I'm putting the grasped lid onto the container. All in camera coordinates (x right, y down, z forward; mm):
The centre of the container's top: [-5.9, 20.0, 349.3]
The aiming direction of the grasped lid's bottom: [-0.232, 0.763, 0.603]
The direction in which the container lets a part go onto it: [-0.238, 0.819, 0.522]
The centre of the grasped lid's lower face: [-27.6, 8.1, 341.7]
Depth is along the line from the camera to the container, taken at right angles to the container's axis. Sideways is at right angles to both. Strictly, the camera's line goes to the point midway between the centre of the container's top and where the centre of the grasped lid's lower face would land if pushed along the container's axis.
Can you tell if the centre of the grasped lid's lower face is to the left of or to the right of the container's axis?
left
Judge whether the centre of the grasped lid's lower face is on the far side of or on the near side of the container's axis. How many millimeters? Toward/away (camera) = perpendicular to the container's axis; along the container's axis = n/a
near side, 2.7 mm
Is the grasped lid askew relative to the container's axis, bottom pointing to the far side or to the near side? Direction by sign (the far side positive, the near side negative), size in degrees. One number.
6
